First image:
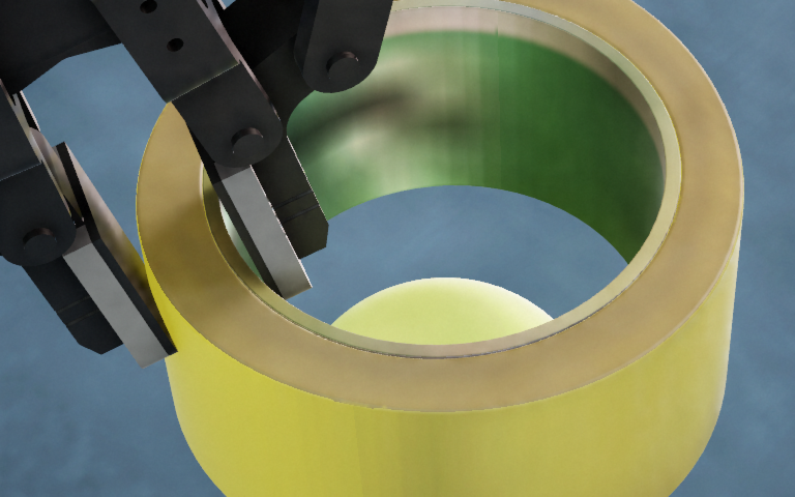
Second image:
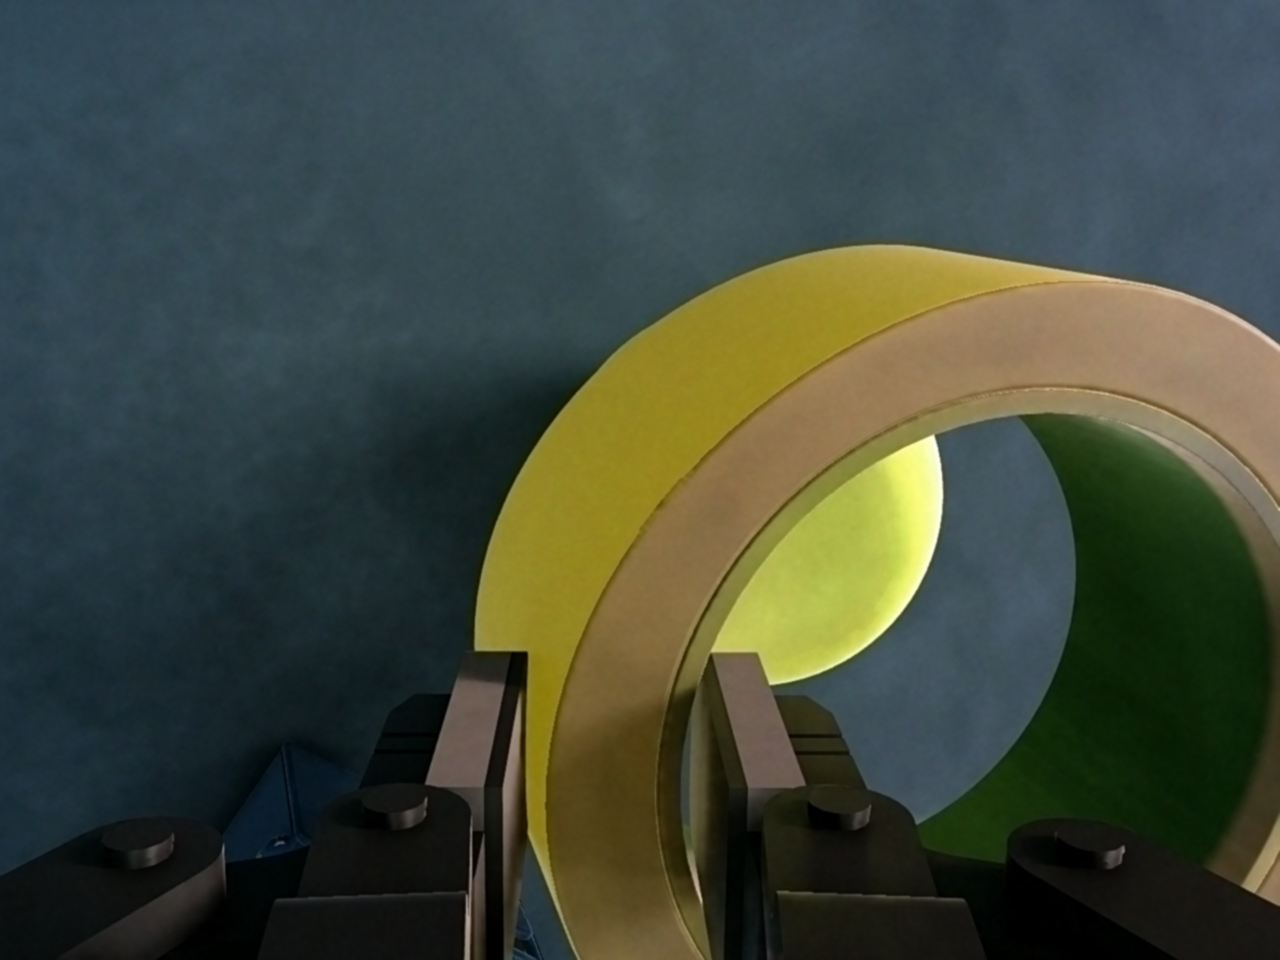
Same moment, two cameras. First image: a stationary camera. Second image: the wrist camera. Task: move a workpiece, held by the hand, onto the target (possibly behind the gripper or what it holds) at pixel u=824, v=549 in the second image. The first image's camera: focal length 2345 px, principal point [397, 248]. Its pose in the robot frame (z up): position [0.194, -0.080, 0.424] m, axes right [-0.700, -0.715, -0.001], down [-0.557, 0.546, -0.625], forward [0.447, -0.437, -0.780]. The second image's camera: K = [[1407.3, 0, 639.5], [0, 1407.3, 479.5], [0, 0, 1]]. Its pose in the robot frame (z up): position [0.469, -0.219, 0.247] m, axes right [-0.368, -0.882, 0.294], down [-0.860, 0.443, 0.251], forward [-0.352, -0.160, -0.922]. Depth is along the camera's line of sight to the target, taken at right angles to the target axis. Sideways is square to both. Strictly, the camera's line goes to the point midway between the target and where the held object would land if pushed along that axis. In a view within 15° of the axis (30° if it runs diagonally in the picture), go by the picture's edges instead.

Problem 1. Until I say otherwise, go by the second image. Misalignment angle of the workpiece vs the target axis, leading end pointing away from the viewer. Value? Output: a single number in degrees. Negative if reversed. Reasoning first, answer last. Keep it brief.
Leading end at [838, 608]
30 mm back along its center line: [933, 684]
If it were straight, that would be at [942, 689]
The difference has a component of 10.0 px toward the viewer
At about 6.7 px/mm, that's 10.0 / 6.7 = 1.5 mm
Its back end leans asin(1.5 / 30) = 3° that way, so its leading end points away from the viewer
Final answer: 3
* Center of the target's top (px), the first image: [447, 345]
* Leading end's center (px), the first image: [449, 339]
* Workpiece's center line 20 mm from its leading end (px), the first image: [446, 271]
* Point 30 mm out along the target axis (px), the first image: [450, 246]
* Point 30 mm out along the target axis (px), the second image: [921, 618]
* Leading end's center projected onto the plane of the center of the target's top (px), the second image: [810, 585]
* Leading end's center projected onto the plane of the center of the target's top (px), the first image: [448, 370]
